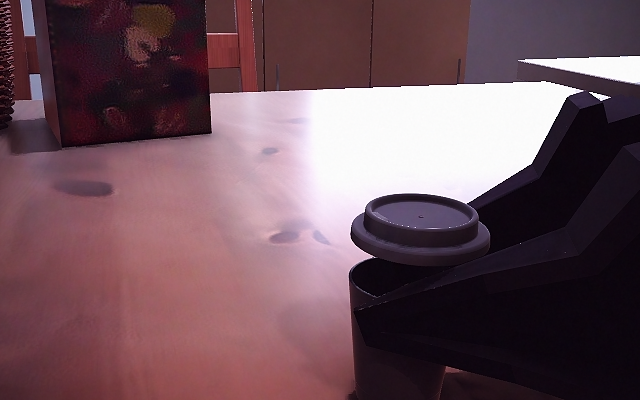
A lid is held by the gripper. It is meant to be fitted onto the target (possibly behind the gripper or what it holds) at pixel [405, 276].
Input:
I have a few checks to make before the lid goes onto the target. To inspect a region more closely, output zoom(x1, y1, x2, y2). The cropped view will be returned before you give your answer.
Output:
zoom(340, 170, 560, 390)
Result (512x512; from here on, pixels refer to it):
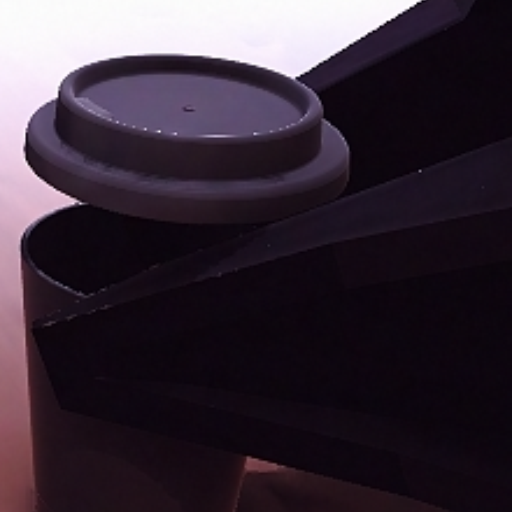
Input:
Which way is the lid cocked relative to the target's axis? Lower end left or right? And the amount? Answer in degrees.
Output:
0.8° left
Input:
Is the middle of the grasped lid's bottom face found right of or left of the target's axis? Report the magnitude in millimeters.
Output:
3 mm right
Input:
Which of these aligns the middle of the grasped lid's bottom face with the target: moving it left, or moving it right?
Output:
left
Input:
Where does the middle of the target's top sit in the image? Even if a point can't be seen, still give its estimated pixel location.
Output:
(151, 248)
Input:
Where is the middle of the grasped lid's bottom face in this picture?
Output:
(184, 159)
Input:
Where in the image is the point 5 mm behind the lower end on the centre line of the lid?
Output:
(187, 118)
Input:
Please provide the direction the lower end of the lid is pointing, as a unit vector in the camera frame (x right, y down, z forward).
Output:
[-0.03, 0.95, 0.32]
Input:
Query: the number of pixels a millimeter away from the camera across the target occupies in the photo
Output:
3.6
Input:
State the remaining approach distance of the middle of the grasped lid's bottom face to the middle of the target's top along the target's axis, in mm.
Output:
12 mm
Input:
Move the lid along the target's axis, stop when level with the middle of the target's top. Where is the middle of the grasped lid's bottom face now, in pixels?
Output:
(178, 251)
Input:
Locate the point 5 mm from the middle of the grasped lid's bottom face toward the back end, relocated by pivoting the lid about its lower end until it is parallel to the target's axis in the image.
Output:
(186, 118)
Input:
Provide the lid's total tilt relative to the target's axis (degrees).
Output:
0.8
